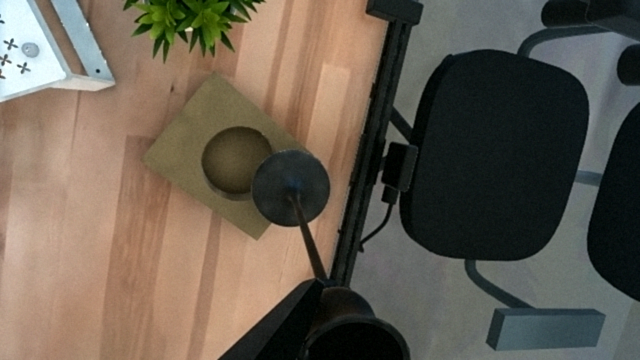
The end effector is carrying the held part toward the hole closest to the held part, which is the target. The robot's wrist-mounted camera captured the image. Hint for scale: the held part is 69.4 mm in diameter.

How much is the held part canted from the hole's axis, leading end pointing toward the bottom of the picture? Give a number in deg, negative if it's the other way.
+1

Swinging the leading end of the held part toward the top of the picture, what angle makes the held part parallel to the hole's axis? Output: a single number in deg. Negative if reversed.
+1

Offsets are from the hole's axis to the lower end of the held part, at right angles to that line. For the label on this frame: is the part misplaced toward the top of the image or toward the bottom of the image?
Bottom

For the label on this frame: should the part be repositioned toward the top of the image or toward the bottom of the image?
Top

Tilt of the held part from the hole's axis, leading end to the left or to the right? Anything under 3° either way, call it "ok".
right

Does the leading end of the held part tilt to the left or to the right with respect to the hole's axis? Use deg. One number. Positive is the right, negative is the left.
+9

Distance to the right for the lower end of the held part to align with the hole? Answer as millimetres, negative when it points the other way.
-40.0

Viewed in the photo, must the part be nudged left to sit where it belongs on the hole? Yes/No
Yes

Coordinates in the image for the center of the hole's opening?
[240, 164]

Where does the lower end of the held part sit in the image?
[291, 188]

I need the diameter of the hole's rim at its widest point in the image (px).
77 px

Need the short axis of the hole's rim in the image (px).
75 px

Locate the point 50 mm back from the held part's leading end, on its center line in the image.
[296, 203]

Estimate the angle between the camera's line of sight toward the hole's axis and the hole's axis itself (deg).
11°

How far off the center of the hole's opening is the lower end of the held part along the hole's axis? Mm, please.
Unclear from nearly end-on: about 24 to 60 mm. A look from the side would settle it.

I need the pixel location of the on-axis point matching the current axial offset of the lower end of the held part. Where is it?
[244, 171]

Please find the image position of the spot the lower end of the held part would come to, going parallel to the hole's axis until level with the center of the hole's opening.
[283, 180]

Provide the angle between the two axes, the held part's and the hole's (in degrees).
9°
